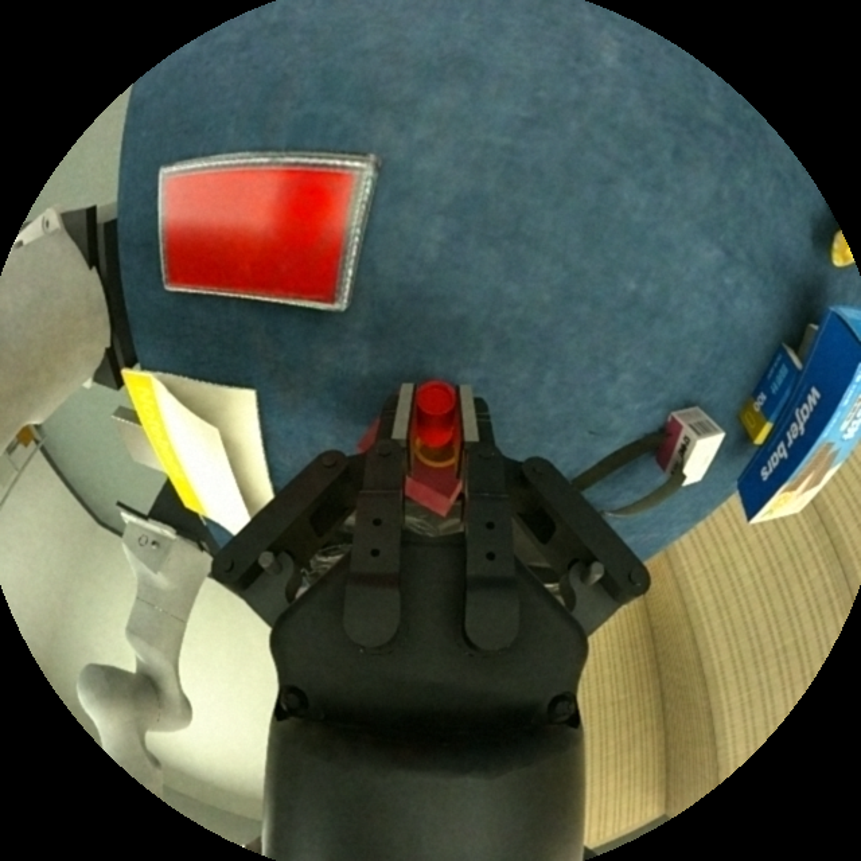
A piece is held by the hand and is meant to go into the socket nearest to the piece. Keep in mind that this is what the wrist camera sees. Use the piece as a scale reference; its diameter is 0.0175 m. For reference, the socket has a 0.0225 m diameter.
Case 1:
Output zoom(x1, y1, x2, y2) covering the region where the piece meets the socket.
zoom(370, 360, 510, 500)
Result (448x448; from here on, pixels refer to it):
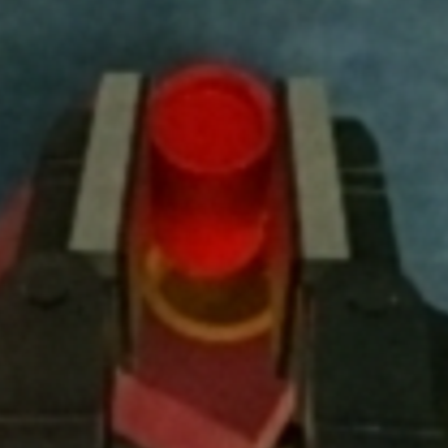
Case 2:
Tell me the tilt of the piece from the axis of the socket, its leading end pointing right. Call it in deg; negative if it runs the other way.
0.6
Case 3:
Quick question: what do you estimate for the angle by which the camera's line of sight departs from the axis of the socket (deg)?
25.7°
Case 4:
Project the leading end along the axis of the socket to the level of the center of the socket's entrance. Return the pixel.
[206, 246]
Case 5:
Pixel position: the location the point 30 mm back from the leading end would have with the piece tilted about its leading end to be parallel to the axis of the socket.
[213, 123]
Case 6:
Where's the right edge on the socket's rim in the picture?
[288, 267]
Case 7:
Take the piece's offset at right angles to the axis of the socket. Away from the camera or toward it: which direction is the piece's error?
Away from the camera.
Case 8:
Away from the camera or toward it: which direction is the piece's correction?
Toward the camera.
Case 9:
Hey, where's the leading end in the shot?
[207, 227]
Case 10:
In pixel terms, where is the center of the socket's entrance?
[220, 262]
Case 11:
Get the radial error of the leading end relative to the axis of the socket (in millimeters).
3.7 mm
